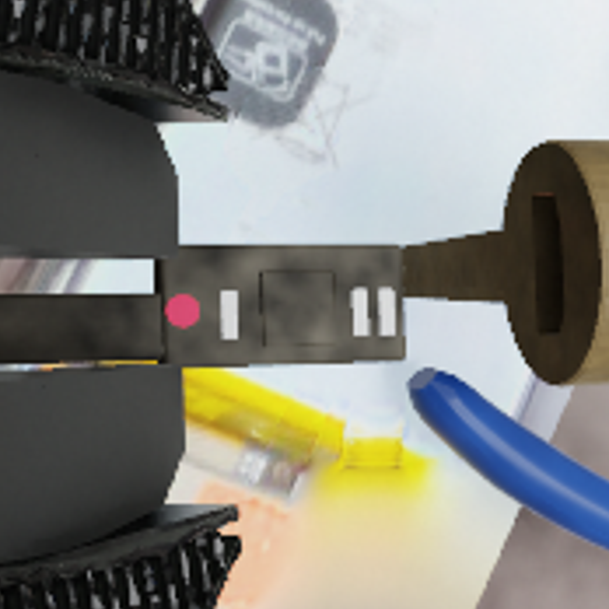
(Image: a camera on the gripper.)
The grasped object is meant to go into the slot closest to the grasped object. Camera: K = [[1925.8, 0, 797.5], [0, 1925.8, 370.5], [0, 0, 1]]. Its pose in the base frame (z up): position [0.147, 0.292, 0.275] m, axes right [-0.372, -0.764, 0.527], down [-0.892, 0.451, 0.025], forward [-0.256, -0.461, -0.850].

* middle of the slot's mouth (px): [548, 264]
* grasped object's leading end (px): [399, 303]
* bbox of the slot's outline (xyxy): [531, 192, 564, 334]
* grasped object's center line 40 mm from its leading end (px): [13, 309]
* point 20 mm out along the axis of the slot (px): [374, 269]
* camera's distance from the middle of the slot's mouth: 21.6 cm
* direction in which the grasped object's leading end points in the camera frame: [0.86, -0.03, 0.52]
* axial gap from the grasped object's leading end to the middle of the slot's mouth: 0.0146 m
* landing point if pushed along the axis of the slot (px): [522, 298]

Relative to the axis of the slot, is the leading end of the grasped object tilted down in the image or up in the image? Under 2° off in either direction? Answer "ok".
ok

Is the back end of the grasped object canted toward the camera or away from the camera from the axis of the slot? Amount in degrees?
away, 1°

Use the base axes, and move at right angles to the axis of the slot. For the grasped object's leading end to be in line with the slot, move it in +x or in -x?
+x

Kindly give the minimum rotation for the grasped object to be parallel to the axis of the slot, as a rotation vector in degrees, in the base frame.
[1, 0, 1]

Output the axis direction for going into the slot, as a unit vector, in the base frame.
[-0.40, -0.92, 0.00]

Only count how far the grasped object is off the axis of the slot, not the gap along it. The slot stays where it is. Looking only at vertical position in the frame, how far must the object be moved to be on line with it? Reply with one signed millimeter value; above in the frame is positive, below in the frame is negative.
+3.7 mm

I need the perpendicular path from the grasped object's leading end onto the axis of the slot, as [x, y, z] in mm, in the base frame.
[3.4, -1.5, 7.6]

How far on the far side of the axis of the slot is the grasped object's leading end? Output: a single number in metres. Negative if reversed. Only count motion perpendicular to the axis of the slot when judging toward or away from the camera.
0.0076

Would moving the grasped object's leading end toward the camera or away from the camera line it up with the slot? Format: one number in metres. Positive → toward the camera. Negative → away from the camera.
0.0076
